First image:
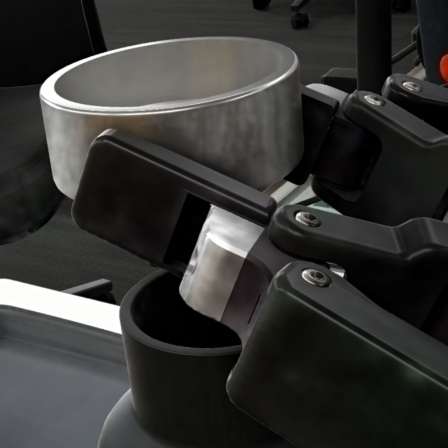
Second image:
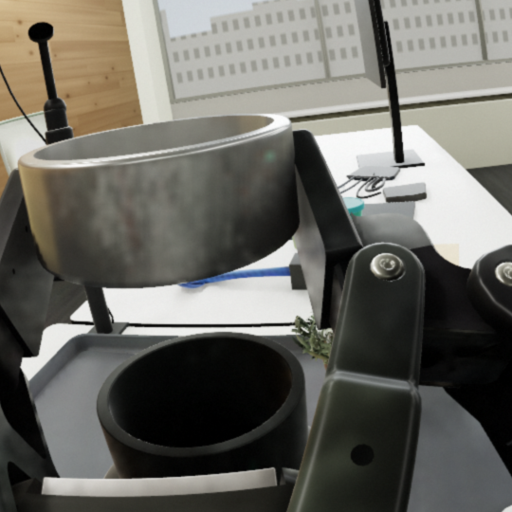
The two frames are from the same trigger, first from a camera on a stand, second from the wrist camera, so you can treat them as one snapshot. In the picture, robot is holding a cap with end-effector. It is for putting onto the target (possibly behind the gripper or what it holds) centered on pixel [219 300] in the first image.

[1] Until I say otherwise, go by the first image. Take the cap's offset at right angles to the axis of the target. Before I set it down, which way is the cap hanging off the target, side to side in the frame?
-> Left
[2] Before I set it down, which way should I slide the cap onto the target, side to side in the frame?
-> Right
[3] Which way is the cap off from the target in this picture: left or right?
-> left
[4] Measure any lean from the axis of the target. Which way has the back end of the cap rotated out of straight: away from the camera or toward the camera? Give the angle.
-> Away from the camera, 2°
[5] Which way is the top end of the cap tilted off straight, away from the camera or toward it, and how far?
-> Away from the camera, 2 degrees
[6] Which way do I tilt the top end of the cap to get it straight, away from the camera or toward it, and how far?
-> Toward the camera, 2 degrees
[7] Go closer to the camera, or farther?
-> Closer.
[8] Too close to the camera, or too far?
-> Too far.
